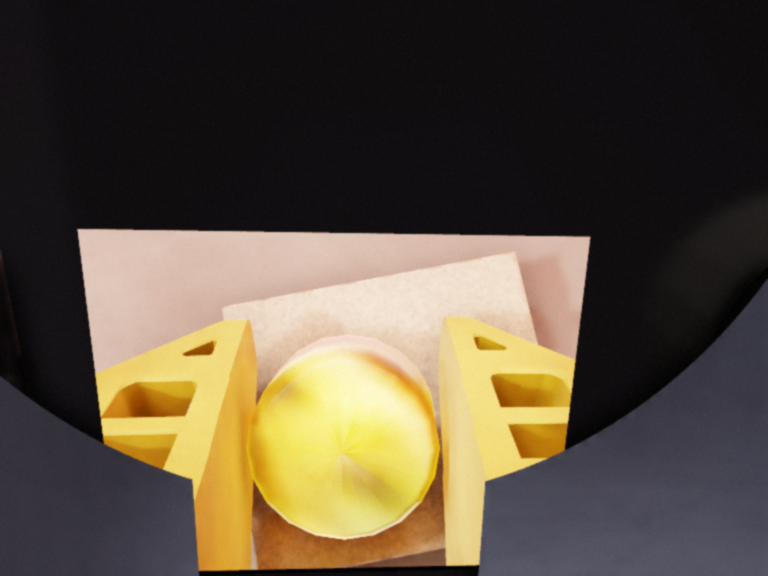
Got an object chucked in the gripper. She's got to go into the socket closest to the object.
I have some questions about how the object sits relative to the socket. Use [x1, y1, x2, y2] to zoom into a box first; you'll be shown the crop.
[190, 256, 510, 576]
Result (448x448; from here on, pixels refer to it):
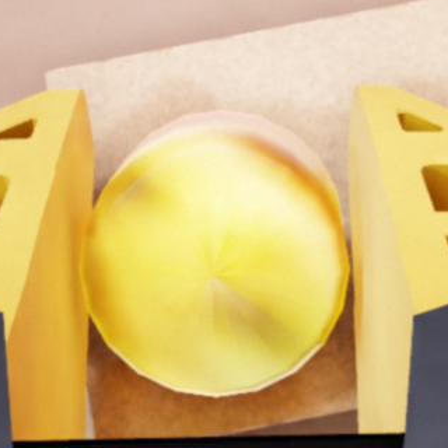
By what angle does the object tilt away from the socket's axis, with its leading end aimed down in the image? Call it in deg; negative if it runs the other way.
-20
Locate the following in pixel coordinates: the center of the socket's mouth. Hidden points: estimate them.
x=228, y=226
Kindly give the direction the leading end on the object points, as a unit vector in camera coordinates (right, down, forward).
[0.02, -0.13, 0.99]
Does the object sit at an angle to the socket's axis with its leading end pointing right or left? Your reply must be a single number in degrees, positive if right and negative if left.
-1
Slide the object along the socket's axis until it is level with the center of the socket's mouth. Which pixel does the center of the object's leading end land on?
x=227, y=227
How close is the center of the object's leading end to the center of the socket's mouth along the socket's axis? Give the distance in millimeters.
Unclear from nearly end-on: roughly 0 to 13 mm. A side view would help.
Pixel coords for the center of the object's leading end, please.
x=223, y=225
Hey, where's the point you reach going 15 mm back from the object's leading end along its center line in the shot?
x=213, y=269
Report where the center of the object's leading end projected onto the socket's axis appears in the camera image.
x=223, y=224
